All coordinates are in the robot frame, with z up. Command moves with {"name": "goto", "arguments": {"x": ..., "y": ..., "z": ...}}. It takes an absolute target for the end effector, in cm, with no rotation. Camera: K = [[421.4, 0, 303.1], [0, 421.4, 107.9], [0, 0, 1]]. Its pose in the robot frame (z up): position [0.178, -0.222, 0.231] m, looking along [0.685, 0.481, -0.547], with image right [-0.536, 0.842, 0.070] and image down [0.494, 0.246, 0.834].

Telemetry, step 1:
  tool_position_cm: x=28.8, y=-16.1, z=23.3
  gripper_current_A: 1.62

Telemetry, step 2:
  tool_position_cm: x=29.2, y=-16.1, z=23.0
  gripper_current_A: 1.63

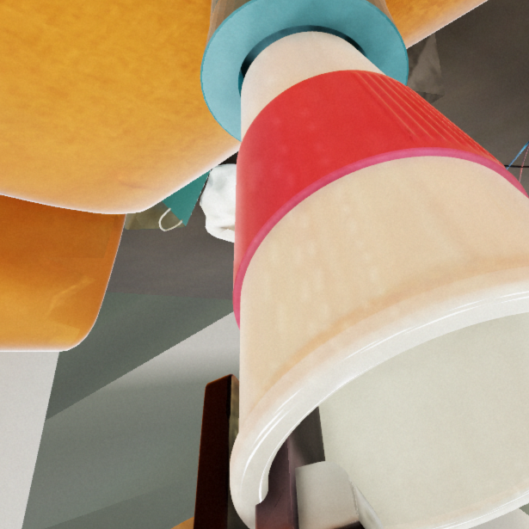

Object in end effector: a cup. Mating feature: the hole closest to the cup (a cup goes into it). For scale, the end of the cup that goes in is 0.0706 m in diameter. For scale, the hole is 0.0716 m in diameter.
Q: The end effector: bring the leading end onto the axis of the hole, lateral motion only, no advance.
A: {"name": "goto", "arguments": {"x": 29.2, "y": -16.1, "z": 23.0}}
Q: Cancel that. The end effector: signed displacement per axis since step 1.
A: x=0.4, y=0.0, z=-0.3
